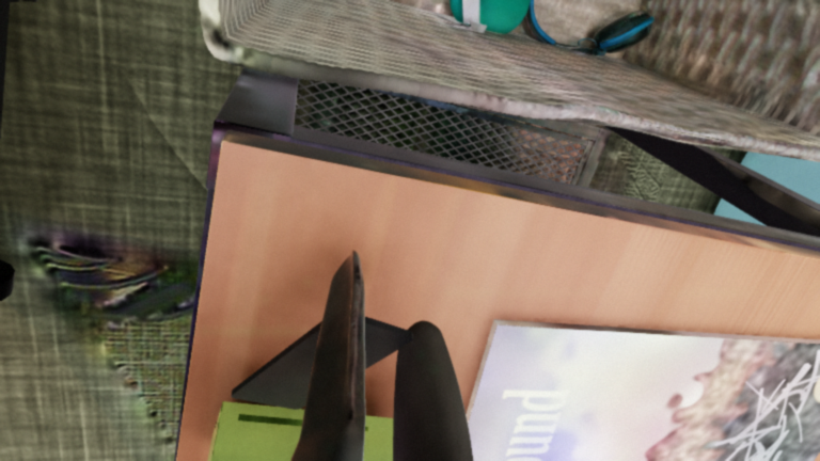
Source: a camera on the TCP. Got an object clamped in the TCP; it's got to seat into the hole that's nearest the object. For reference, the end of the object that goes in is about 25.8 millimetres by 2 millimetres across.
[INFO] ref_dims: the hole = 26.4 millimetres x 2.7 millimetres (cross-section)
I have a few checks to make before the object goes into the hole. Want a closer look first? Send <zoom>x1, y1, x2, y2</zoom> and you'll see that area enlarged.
<zoom>170, 181, 450, 461</zoom>
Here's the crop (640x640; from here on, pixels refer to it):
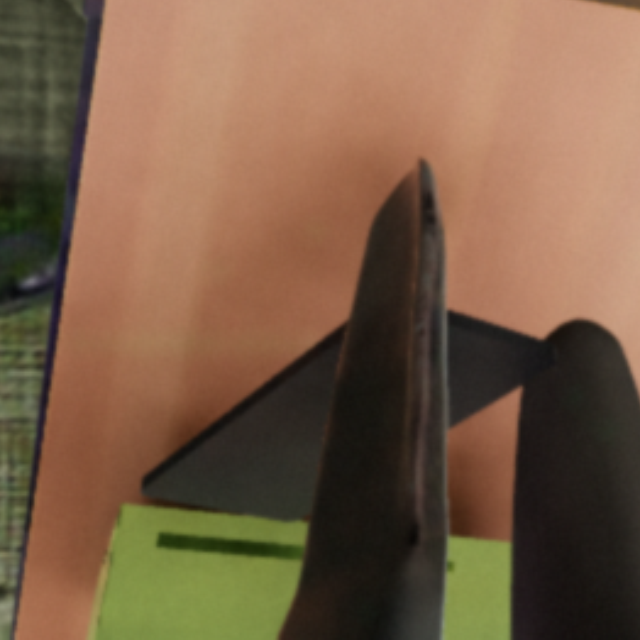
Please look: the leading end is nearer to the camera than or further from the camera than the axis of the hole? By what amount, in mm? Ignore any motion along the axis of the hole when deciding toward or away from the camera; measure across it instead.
9 mm nearer
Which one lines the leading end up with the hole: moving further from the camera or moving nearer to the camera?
further
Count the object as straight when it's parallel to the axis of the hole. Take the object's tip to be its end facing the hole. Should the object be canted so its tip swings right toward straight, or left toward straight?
Right
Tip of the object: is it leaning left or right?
Left.
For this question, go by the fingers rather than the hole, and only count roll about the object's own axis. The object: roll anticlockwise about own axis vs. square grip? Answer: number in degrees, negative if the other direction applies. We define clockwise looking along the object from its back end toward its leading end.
+1
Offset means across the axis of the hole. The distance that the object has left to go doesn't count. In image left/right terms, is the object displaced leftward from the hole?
Yes
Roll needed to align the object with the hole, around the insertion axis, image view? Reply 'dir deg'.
cw 2
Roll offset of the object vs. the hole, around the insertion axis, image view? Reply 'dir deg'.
ccw 2
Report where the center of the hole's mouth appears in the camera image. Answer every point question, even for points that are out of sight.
(233, 546)
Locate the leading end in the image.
(218, 503)
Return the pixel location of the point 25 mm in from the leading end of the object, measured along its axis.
(300, 447)
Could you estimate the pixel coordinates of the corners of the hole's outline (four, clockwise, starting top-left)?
(158, 532), (307, 546), (306, 560), (156, 547)
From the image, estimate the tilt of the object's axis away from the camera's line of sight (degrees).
31
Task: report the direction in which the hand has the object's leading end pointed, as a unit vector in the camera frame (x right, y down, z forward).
[-0.63, 0.51, 0.59]
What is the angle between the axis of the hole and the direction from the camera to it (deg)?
21
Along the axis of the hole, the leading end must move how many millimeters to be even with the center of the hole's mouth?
36 mm
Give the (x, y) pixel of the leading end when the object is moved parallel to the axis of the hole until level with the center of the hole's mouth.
(183, 583)
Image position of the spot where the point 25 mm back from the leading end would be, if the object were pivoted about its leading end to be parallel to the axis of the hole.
(248, 433)
